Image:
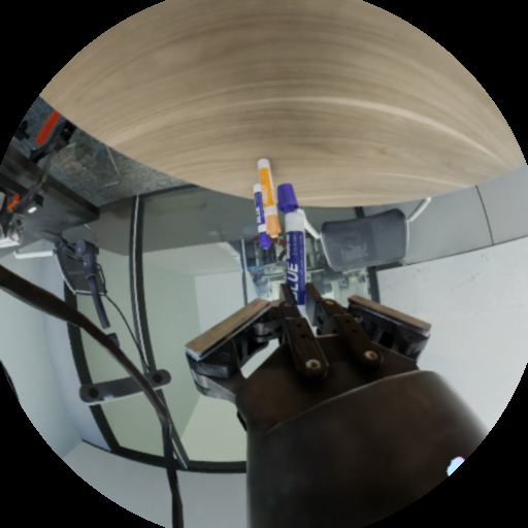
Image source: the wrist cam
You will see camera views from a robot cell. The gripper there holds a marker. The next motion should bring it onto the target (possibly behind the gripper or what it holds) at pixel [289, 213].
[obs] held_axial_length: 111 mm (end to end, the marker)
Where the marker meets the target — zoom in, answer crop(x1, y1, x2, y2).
crop(240, 170, 350, 280)
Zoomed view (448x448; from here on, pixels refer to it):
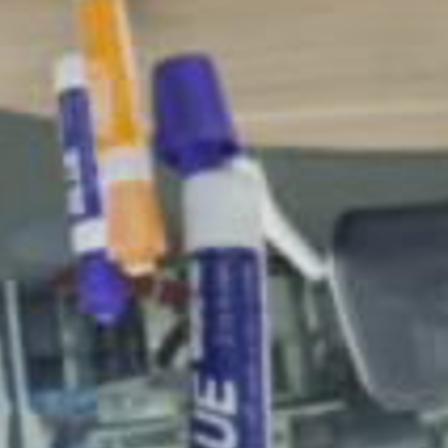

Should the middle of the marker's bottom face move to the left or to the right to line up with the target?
Left

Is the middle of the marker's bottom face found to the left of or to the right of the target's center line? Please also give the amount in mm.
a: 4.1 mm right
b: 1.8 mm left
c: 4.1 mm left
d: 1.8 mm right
a

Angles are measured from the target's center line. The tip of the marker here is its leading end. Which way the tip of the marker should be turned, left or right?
It should be turned to the left.
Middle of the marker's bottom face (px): x=221, y=183
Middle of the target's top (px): x=202, y=177
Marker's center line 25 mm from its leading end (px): x=225, y=289
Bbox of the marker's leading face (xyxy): [184, 169, 259, 196]
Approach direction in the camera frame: [-0.12, -0.98, 0.12]
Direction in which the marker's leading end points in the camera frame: [0.00, -0.99, 0.13]
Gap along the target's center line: 2.2 mm
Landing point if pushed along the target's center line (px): x=220, y=174
